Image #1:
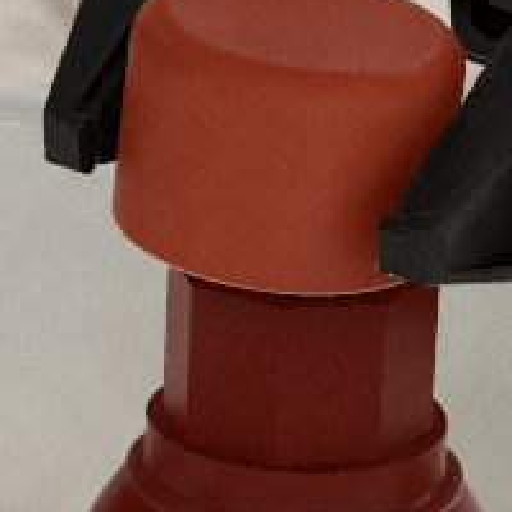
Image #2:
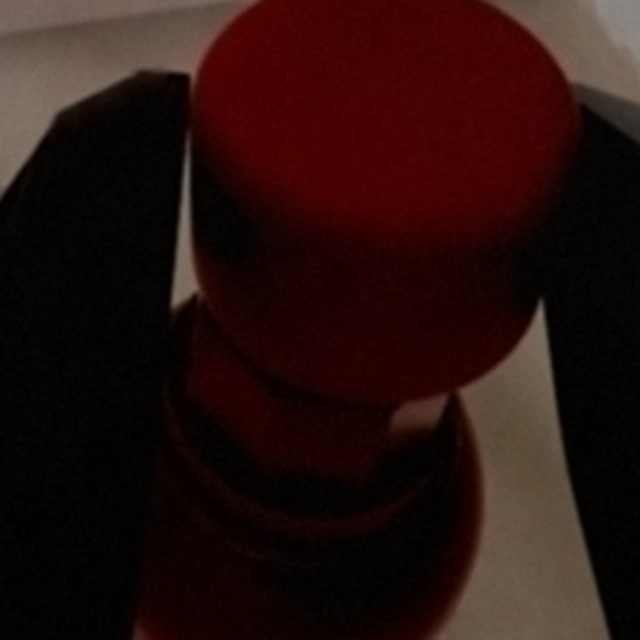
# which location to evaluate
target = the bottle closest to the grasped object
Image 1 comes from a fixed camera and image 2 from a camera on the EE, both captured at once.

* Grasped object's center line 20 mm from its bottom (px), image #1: [301, 24]
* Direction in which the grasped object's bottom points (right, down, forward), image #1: [-0.10, 0.91, 0.41]
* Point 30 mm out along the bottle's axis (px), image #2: [401, 39]
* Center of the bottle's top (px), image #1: [301, 262]
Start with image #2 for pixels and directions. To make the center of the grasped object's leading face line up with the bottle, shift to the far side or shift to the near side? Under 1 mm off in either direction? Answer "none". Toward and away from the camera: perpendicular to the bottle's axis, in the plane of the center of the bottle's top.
Near side
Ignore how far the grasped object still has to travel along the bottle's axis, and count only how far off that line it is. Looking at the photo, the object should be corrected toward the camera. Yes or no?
Yes
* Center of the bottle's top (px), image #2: [335, 280]
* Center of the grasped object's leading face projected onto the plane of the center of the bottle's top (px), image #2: [358, 268]
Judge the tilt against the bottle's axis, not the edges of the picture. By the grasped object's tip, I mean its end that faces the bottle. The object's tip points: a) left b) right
b
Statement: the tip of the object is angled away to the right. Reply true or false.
true
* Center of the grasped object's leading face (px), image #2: [364, 246]
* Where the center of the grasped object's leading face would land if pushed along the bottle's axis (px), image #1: [274, 262]
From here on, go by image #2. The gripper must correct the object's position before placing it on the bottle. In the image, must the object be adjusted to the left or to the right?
To the left
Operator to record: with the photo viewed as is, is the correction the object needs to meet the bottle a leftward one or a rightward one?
Leftward
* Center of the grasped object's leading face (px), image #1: [276, 227]
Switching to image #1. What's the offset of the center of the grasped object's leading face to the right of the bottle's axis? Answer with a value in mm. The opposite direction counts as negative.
-2
